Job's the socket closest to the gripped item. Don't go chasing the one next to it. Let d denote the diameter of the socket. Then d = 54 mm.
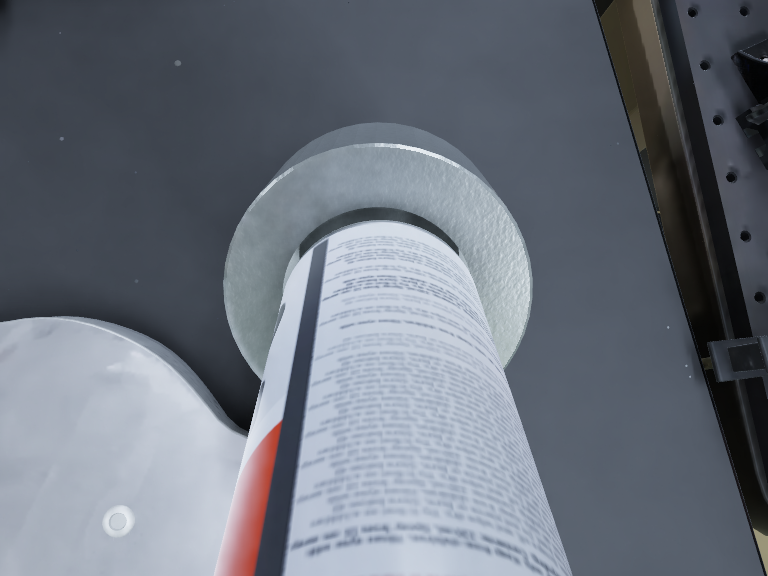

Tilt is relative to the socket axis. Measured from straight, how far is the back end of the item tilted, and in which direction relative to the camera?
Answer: 6°, away from the camera
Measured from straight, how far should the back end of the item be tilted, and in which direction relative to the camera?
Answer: 6°, toward the camera
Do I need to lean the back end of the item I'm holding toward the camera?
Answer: Yes.
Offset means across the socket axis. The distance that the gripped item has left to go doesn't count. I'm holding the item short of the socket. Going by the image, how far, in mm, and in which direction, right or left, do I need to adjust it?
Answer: 0.6 mm, left
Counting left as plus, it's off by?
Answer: -0.6 mm
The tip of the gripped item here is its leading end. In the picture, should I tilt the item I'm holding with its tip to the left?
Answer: No
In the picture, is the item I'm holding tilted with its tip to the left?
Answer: Yes
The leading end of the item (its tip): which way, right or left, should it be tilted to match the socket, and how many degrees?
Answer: Right, 2°
